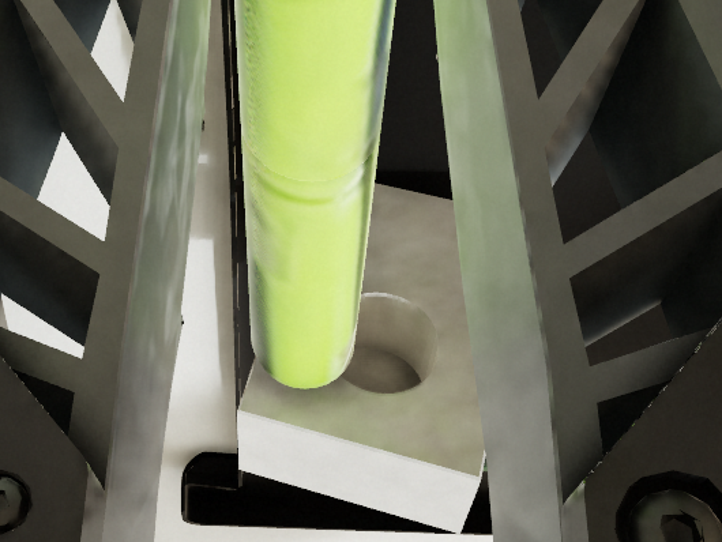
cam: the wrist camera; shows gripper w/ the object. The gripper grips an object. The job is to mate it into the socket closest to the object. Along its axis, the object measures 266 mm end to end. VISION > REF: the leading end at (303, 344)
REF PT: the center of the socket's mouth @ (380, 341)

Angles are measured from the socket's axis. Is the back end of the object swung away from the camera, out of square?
No

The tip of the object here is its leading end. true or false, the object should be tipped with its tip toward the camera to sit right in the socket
true

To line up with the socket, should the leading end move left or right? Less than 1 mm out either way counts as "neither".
right

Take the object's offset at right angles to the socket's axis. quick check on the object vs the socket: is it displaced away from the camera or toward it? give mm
toward the camera, 4.5 mm
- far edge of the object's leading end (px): (309, 301)
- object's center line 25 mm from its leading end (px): (306, 281)
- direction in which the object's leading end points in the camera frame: [0.10, 0.53, 0.84]
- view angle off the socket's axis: 29°
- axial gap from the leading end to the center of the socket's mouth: 0.0032 m
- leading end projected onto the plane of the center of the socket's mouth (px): (303, 352)
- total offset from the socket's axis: 0.0147 m
